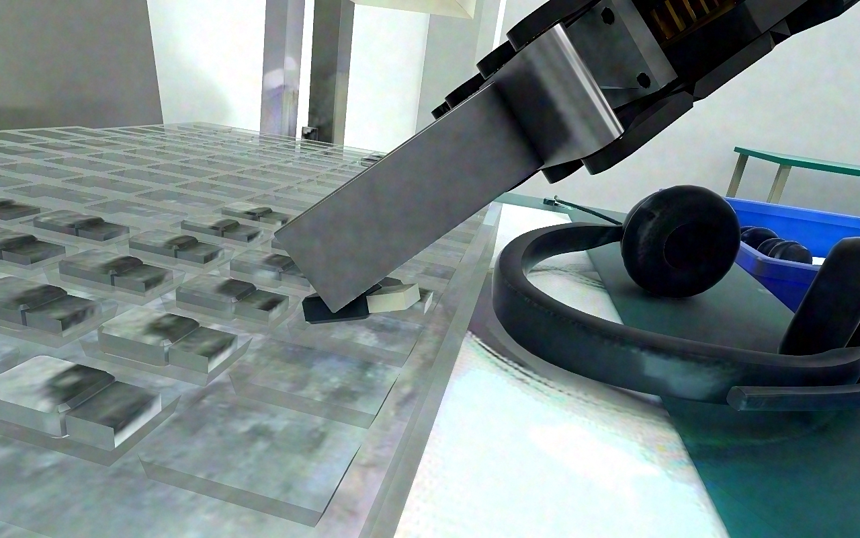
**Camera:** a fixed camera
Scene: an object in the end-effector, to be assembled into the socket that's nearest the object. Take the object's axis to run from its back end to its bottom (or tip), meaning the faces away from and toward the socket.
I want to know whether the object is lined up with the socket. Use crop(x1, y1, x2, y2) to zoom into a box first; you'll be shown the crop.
crop(240, 250, 480, 490)
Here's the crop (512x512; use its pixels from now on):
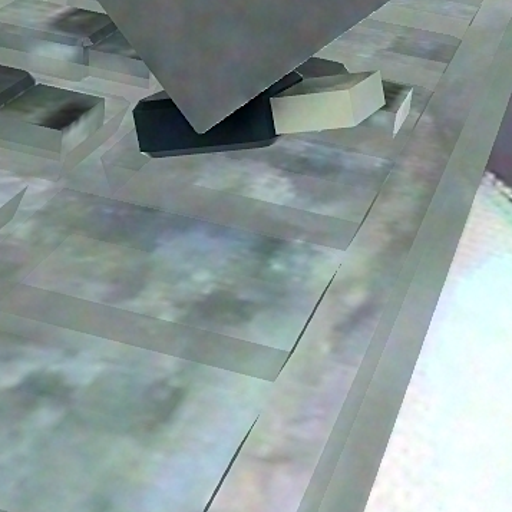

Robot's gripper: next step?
Swing the object's back end 16° to the right and 14° toward the viewer, pivoting on its bottom. Turn it 4° anticlockwise, as seen from its back end. Shift the object 4.0 mm away from the viewer. Then push it straight in.
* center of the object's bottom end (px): (264, 136)
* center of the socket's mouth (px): (253, 159)
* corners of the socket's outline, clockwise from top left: (95, 161), (161, 105), (397, 158), (362, 223)
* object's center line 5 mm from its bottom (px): (257, 98)
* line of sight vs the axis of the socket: 63°
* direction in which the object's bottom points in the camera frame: [0.16, 0.98, 0.12]
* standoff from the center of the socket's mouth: 5.3 mm
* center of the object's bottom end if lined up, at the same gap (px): (257, 122)
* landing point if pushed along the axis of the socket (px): (260, 174)
